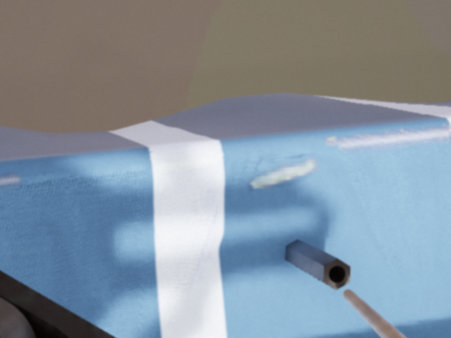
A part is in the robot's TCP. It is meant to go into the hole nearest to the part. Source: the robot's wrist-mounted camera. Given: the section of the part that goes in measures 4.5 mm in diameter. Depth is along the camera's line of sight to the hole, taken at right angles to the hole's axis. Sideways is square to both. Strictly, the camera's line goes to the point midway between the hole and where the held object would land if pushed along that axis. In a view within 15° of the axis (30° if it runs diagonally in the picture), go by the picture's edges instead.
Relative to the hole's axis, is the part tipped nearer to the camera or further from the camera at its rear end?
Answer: nearer
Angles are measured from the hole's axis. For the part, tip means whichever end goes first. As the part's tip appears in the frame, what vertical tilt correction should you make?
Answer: Tip tilted down
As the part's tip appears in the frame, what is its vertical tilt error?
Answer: Tip tilted up
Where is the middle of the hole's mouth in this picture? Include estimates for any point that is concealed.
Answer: (337, 274)
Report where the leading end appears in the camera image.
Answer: (346, 293)
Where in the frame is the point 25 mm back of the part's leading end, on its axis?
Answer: (363, 308)
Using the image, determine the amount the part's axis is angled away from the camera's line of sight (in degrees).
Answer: 17
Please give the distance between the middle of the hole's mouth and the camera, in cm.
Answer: 35.1 cm
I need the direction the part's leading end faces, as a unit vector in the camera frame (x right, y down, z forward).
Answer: [-0.06, -0.02, 1.00]
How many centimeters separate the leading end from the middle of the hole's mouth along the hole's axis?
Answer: 1.31 cm
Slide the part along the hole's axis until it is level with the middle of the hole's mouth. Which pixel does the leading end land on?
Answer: (335, 286)
